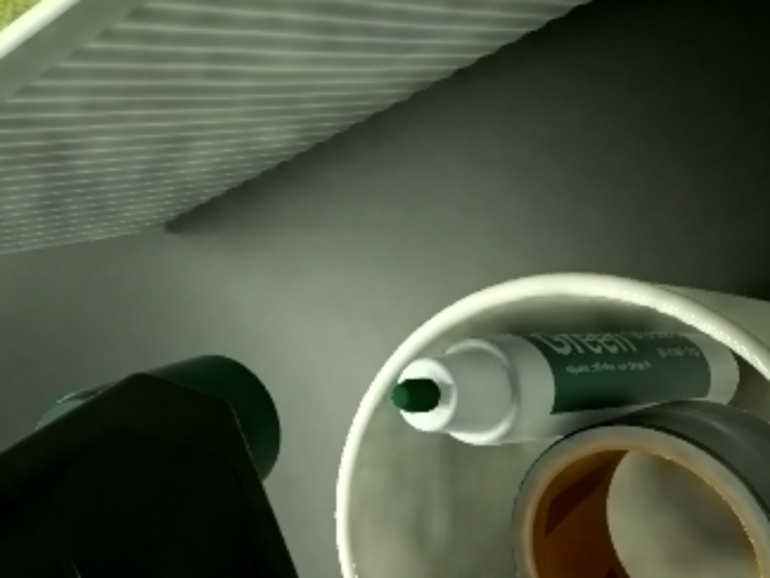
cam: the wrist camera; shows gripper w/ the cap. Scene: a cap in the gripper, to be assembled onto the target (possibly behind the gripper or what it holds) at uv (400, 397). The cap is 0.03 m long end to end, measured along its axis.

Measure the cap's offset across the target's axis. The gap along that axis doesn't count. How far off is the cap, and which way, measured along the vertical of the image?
2.3 mm toward the top
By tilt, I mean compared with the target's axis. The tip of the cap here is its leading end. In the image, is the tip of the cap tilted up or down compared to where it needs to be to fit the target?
up
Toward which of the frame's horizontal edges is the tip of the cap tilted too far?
Toward the top edge
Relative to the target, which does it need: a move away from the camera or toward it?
away
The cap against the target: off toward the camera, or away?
toward the camera
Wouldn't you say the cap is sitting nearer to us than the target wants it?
Yes
